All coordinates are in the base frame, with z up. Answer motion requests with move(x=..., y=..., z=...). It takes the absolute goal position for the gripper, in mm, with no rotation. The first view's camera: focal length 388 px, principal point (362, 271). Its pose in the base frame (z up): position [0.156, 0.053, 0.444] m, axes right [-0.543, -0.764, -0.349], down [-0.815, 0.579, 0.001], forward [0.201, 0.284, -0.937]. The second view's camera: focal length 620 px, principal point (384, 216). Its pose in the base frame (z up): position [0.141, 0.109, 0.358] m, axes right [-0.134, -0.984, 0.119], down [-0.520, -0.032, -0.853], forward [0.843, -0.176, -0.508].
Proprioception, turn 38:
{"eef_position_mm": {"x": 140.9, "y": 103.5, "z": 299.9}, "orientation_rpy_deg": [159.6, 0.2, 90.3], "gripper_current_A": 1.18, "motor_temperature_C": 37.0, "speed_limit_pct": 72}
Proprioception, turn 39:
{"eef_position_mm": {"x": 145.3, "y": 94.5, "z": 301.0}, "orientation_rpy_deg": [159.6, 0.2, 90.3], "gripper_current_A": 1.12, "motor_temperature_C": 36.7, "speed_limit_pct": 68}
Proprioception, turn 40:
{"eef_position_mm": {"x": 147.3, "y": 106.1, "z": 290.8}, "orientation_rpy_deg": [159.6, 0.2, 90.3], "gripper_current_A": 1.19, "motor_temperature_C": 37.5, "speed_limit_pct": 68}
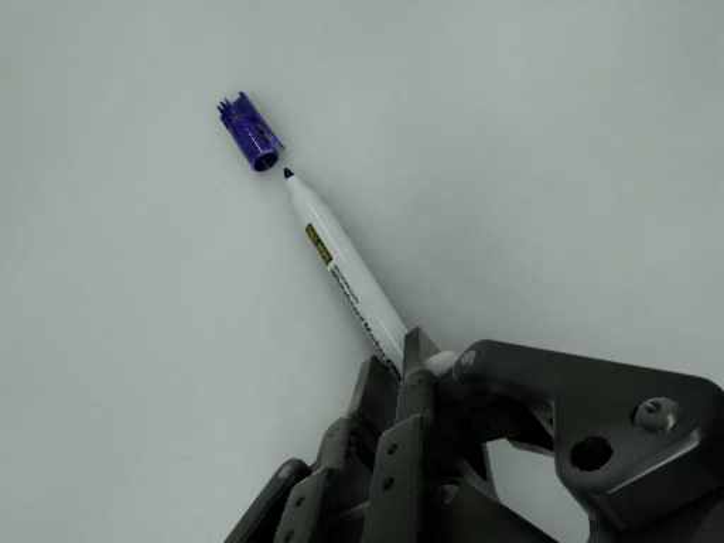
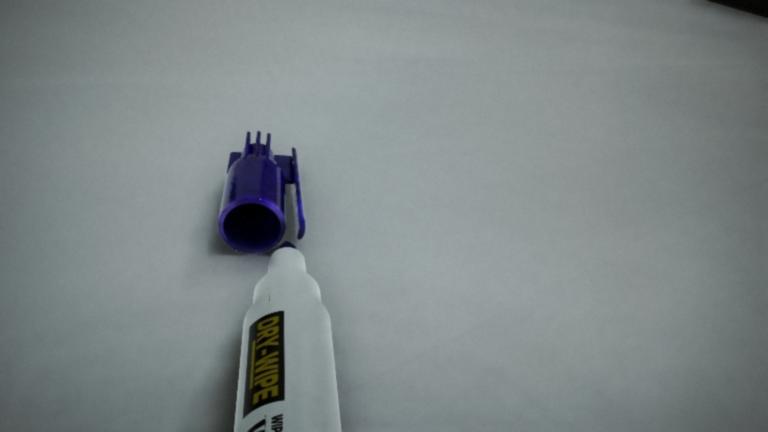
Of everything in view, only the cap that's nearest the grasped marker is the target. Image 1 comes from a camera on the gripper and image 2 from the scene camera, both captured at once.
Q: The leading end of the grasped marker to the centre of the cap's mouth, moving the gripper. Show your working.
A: Now at {"x": 147.3, "y": 106.1, "z": 290.8}
Move by {"x": 12.5, "y": 7.9, "z": -4.0}
x: 147.3 + 12.5 = 159.8
y: 106.1 + 7.9 = 114.0
z: 290.8 - 4.0 = 286.8
Answer: move(x=159.8, y=114.0, z=286.8)
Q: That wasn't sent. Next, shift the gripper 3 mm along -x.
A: move(x=144.3, y=106.1, z=290.8)
